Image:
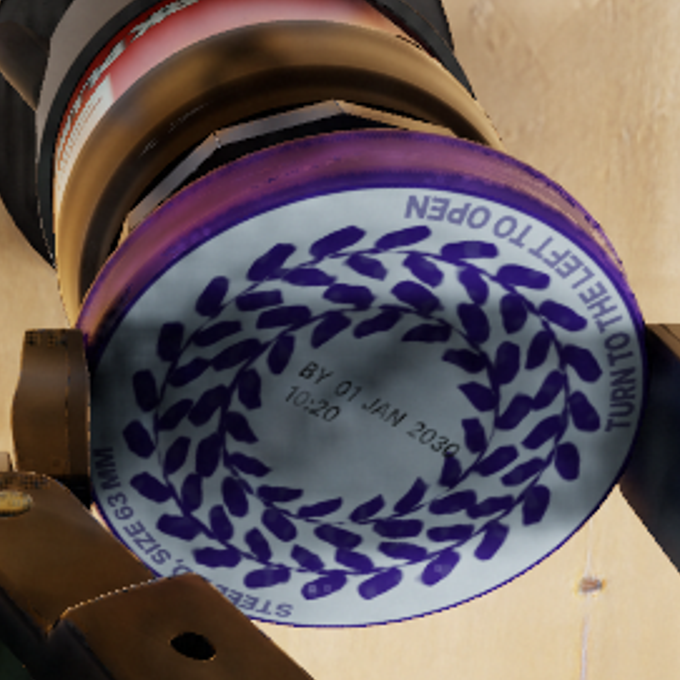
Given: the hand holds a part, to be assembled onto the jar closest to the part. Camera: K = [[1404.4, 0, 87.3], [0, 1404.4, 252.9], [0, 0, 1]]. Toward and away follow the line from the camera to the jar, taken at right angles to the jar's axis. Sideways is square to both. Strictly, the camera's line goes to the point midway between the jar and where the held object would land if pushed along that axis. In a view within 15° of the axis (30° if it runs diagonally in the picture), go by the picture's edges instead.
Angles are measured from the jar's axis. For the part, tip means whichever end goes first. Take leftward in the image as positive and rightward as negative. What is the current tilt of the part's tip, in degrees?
-5.1°

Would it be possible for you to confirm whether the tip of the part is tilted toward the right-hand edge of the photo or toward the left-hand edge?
It is tilted toward the right-hand edge.

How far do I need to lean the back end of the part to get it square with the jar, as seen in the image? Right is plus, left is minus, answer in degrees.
5.1°

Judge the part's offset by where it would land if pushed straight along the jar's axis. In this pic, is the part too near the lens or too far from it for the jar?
Too near

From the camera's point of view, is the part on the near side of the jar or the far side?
The near side.

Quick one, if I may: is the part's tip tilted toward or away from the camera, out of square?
Toward
